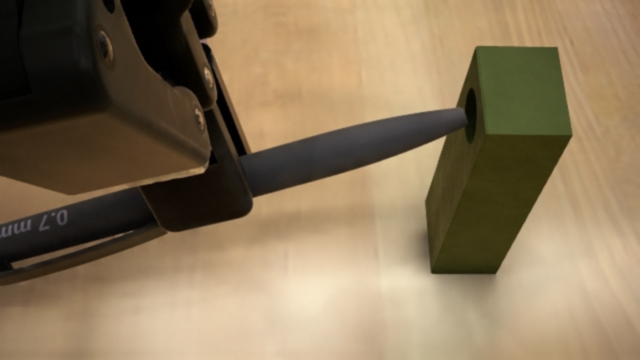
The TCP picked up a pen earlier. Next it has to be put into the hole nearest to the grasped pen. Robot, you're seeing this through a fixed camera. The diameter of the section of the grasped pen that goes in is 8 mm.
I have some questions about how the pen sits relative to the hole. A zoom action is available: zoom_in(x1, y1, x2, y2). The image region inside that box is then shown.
zoom_in(330, 0, 520, 190)
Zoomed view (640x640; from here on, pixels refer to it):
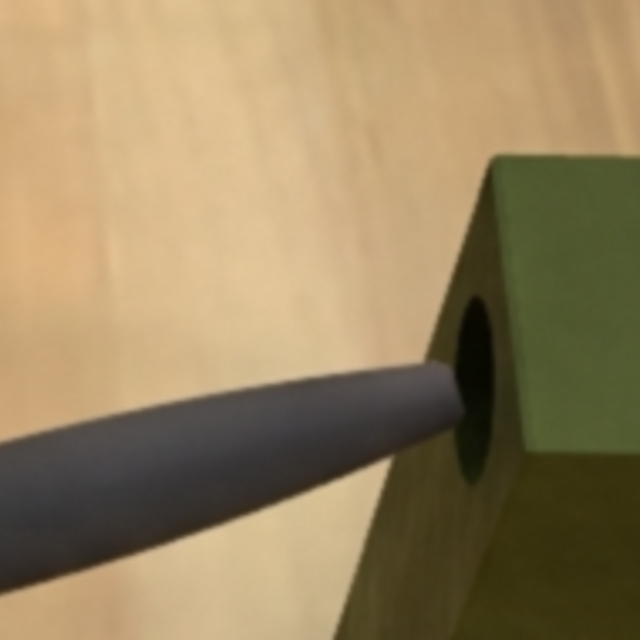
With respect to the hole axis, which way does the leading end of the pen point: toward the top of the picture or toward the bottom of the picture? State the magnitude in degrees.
17° up
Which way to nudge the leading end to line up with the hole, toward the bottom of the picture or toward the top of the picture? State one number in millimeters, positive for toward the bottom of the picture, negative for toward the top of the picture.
0.0
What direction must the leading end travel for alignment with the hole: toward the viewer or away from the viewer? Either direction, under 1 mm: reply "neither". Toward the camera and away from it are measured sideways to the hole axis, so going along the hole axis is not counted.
Away
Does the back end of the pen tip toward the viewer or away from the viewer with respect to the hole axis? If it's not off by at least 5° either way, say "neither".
Away
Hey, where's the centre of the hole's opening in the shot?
x=473, y=390
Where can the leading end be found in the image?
x=458, y=390
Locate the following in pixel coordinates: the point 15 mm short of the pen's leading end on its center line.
x=240, y=453
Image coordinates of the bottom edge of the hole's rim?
x=471, y=486
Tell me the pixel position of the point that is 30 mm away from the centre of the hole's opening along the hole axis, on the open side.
x=39, y=385
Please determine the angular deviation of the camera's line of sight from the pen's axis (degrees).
89
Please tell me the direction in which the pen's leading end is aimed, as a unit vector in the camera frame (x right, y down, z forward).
[0.95, -0.27, -0.15]
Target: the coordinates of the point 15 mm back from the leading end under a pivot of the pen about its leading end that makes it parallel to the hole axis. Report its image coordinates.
x=233, y=388
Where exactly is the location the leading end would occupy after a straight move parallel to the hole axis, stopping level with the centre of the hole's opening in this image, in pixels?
x=498, y=391
